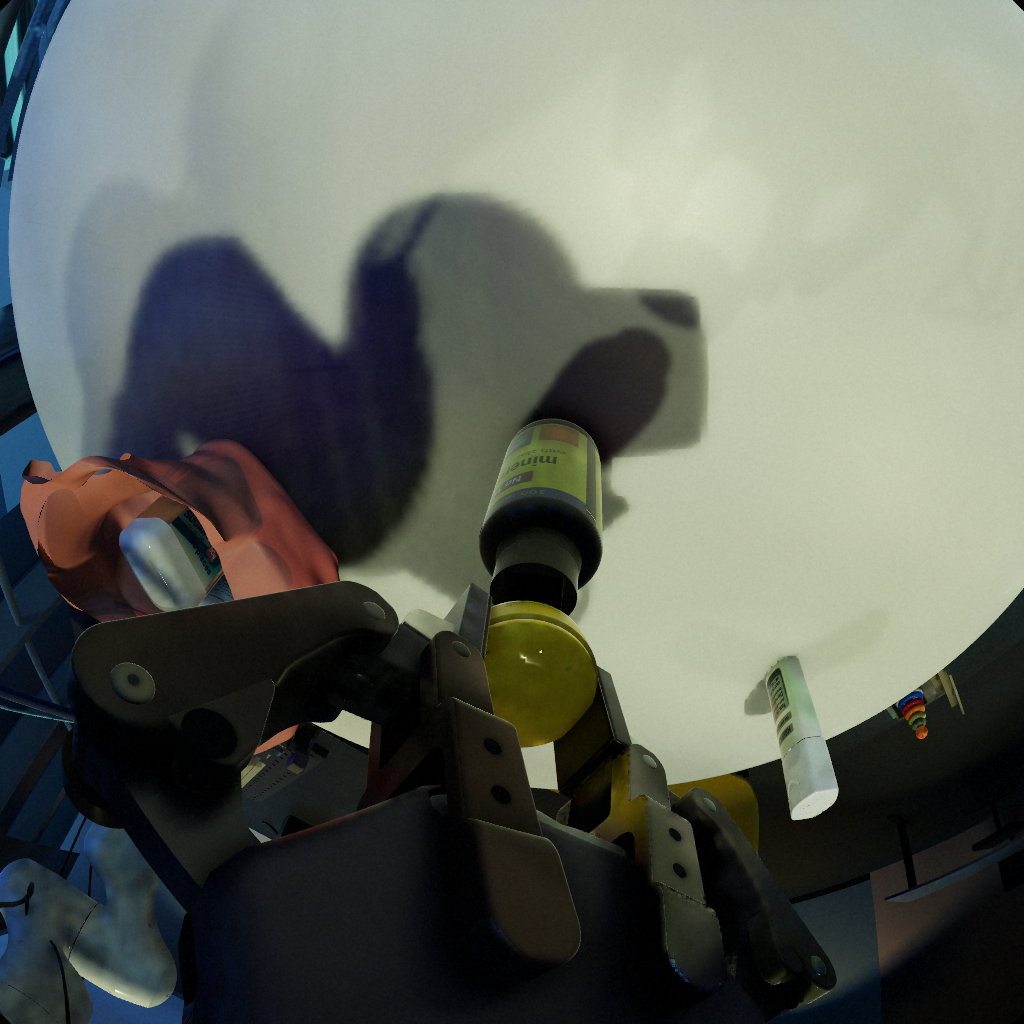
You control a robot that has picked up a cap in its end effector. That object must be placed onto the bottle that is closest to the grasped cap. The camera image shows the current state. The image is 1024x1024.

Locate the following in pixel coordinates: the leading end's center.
(521, 665)
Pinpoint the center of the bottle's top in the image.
(532, 596)
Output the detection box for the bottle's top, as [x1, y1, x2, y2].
[489, 562, 577, 626]
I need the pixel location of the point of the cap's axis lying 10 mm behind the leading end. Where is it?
(522, 681)
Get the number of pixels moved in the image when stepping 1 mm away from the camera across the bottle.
2.0
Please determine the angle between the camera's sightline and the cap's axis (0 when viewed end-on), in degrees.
28
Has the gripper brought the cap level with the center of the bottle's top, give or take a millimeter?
no
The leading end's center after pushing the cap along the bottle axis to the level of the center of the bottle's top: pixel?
(536, 576)
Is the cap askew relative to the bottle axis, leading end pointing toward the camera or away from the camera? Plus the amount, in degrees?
25 degrees away
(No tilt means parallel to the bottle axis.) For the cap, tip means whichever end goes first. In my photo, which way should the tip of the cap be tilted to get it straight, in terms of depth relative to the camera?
Toward the camera
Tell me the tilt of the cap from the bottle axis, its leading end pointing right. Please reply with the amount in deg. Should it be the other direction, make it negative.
-6
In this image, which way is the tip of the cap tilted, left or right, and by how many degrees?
Left, 6 degrees
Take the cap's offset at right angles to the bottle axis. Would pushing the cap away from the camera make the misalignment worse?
No
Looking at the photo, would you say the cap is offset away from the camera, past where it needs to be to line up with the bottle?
No
